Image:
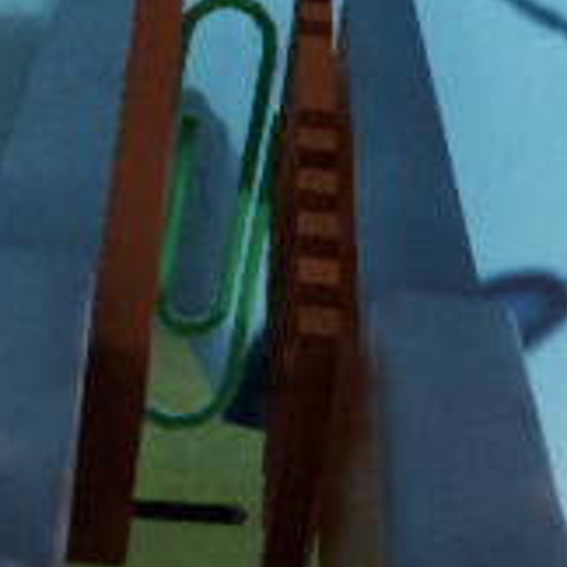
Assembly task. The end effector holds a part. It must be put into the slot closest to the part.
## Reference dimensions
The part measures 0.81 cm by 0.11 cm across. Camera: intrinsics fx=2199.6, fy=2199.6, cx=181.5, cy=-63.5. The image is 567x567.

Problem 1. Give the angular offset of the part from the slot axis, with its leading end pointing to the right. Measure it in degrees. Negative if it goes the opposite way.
-5.1

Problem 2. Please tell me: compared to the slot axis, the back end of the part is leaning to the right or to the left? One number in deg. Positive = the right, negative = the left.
5.1

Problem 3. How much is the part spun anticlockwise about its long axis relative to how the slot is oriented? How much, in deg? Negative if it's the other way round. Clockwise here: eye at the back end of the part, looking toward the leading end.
-1.6

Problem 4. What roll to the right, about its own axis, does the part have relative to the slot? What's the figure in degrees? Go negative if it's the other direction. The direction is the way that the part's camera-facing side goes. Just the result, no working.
-1.6

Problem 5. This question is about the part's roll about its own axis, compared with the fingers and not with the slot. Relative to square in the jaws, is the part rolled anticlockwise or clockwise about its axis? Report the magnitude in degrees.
1.5° anticlockwise

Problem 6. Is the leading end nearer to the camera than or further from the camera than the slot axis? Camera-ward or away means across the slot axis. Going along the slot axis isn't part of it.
further

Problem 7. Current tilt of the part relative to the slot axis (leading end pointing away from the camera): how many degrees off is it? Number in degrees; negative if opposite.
-3.5

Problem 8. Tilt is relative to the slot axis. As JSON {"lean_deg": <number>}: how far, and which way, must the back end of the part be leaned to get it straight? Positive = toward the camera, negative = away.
{"lean_deg": 3.5}
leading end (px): (167, 430)
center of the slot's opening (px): (160, 510)
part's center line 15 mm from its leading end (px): (207, 210)
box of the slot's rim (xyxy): [84, 498, 235, 522]
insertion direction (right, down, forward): [-0.08, 0.98, 0.21]
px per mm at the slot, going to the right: 16.2
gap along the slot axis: 2 mm
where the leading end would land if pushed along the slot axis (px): (165, 451)
